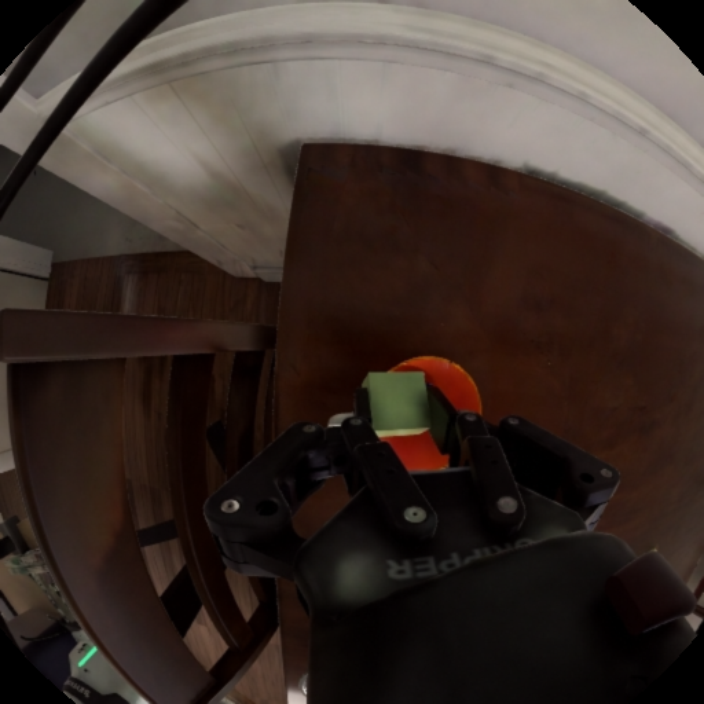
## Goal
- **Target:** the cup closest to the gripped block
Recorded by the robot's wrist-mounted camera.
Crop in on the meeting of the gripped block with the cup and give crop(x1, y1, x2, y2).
crop(160, 240, 510, 590)
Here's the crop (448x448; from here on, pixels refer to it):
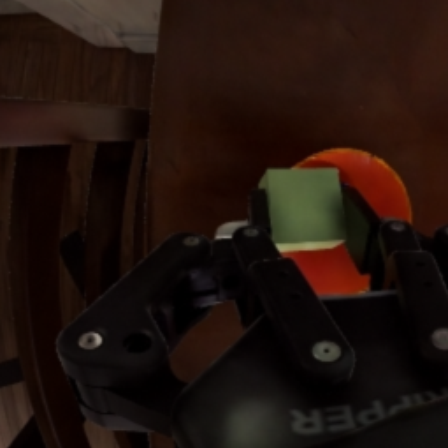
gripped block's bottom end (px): (295,216)
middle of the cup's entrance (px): (340,226)
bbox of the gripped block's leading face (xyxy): [258, 182, 331, 252]
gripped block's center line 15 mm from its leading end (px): (304,207)
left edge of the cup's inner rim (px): (265,227)
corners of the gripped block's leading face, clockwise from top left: (258,184), (323,182), (331,248), (264,252)
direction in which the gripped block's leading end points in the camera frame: [-0.16, 0.43, 0.89]

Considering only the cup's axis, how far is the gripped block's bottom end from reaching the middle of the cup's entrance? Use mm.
Unclear from this far: about 0 to 20 mm. A closer look would help.
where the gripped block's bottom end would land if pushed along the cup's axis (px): (292,211)

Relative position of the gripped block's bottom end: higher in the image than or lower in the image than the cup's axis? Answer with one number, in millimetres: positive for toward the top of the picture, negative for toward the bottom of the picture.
8

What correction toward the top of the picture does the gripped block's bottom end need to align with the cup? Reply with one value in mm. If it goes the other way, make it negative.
-8

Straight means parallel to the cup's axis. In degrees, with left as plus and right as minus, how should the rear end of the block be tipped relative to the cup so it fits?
+9°

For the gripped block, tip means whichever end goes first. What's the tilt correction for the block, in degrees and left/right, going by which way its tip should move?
9° right

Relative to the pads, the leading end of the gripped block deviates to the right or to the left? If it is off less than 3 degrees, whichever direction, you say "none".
left

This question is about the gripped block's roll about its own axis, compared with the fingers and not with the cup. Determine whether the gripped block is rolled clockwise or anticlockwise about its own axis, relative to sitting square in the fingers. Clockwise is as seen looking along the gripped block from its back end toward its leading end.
anticlockwise

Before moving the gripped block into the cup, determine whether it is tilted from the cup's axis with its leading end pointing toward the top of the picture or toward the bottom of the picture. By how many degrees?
down, 26 degrees
